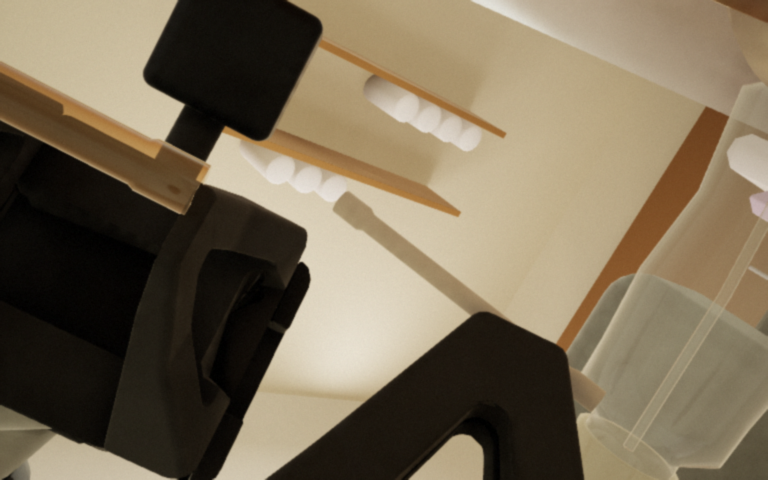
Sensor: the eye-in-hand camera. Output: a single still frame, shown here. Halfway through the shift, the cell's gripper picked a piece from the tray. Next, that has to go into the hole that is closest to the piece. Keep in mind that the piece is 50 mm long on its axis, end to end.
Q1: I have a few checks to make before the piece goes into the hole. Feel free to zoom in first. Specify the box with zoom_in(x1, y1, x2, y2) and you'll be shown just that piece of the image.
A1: zoom_in(80, 0, 520, 440)
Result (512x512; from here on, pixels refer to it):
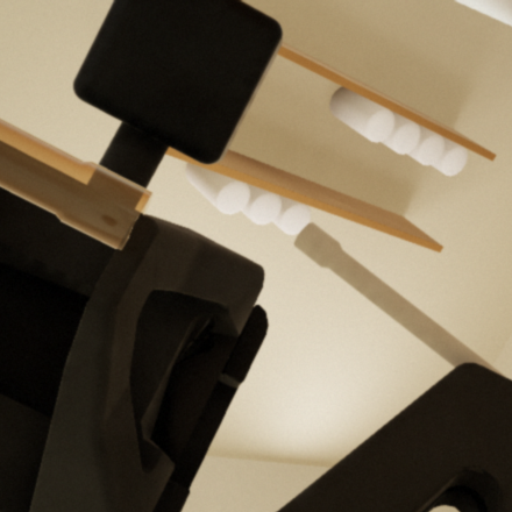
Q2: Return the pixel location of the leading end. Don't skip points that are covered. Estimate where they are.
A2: [302, 233]
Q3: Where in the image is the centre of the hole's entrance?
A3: [136, 221]
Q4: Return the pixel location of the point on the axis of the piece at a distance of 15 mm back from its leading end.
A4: [387, 299]
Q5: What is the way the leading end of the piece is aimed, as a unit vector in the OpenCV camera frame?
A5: [-0.77, -0.60, 0.22]
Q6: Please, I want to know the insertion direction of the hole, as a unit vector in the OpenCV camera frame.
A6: [-0.91, -0.41, -0.11]
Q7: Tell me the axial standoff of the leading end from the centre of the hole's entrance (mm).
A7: 21
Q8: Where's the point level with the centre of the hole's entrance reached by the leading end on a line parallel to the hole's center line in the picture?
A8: [158, 167]
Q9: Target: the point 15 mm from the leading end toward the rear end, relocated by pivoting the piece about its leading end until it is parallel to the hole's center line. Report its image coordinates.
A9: [400, 278]
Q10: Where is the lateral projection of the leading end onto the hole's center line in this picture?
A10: [278, 285]
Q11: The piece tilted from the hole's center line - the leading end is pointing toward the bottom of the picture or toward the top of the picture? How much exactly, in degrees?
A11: 13° up
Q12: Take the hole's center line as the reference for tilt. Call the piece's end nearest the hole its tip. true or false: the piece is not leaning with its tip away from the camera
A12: false
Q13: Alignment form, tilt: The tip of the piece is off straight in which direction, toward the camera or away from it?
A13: The tip is off straight by 19° away from the camera.
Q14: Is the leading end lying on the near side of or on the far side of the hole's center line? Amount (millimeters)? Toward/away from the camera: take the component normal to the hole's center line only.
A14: 2 mm to the near side
